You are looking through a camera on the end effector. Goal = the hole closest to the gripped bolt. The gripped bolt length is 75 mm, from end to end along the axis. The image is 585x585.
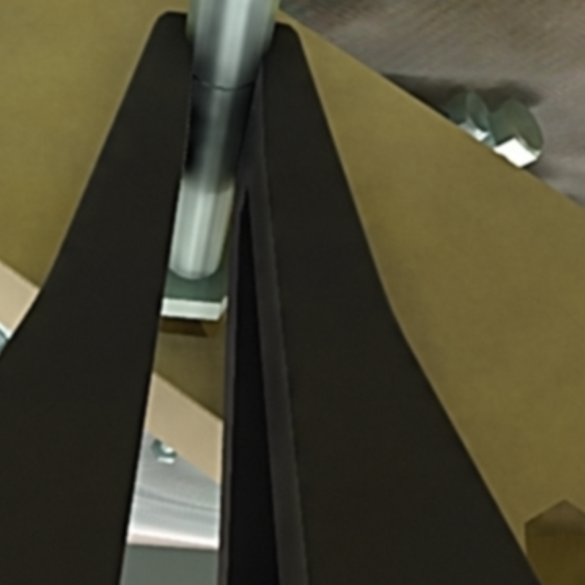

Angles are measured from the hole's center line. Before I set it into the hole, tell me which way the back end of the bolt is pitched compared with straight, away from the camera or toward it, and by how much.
Away from the camera by 9°
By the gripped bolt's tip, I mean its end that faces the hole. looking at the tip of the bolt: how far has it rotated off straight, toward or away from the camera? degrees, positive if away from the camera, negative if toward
-9°
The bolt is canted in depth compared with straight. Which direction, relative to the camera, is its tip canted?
Toward the camera
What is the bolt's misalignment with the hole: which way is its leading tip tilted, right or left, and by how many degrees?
Right, 6 degrees
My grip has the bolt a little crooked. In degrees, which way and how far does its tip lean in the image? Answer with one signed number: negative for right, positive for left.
-6°
